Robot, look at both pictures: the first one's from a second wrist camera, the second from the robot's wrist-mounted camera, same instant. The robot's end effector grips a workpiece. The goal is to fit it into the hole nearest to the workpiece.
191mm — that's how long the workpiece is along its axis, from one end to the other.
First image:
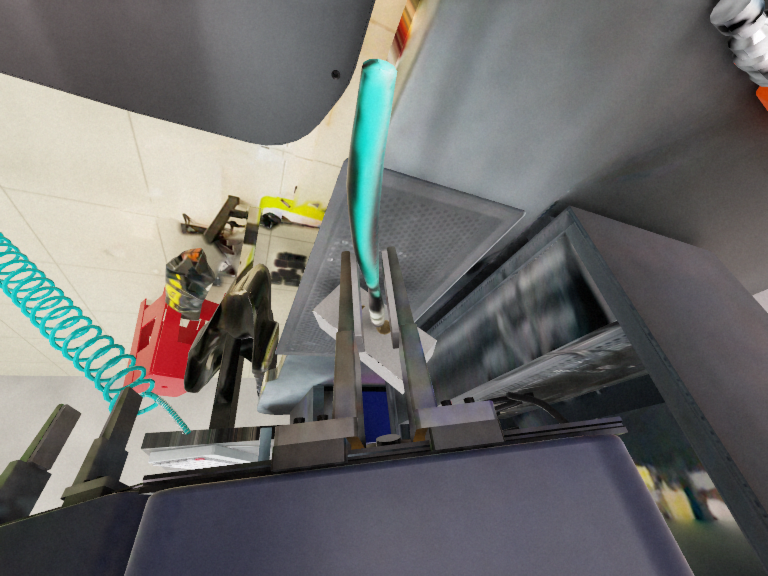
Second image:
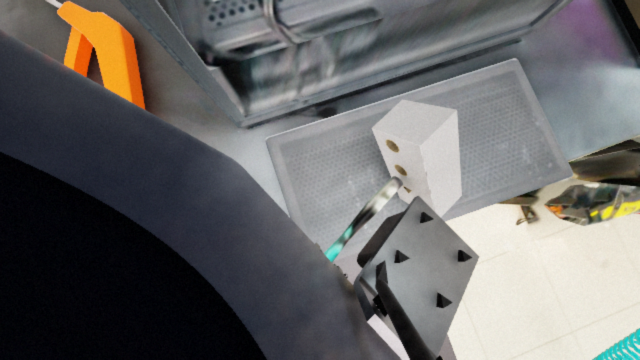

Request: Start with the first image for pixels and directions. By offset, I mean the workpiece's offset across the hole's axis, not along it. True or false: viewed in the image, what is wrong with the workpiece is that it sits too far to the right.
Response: False
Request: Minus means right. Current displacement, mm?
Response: 5 mm
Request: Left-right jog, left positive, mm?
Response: -5 mm
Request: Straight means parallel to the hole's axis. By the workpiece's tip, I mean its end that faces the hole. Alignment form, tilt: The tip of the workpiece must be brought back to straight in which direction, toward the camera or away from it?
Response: The tip must be brought back 8° toward the camera.
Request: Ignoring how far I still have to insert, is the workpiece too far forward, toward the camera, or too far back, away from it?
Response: It's too far back.
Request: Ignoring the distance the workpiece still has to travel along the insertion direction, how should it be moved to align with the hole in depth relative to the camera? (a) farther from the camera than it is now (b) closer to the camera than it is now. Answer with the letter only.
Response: b
